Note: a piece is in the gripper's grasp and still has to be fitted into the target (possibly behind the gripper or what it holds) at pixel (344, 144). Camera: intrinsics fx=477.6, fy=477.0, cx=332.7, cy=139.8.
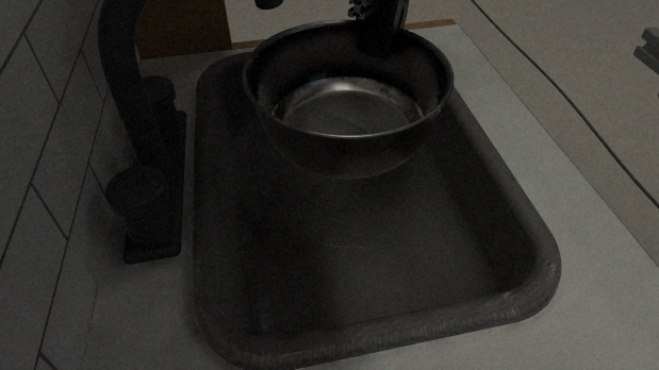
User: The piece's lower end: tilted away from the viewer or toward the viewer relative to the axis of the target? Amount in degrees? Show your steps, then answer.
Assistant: If it were straight, the piece would be seen about 49° from end-on
It's seen about 49° from end-on
Its tail end leans 49 - 49 = 0°
Answer: 0°
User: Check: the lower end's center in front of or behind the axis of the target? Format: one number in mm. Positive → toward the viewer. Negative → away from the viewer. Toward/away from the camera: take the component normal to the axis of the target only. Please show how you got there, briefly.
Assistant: Lower end at x=347, y=131, target at x=344, y=144
Gap along the axis ≈ 0.3 mm
Pushed straight in, it lands at x=347, y=131
Its miss has a component of 13.4 px away from the viewer
Scale that way ≈ 1.07 px/mm
Offset = 13.4 / 1.07 = 12.5 mm
Answer: -12.5
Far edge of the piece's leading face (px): x=347, y=91
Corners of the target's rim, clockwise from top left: x=208, y=61, x=412, y=37, x=568, y=282, x=211, y=353
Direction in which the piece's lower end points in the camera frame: [0.02, 0.75, 0.67]
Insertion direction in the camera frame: [0.01, 0.74, 0.67]
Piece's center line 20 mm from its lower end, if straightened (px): x=347, y=106
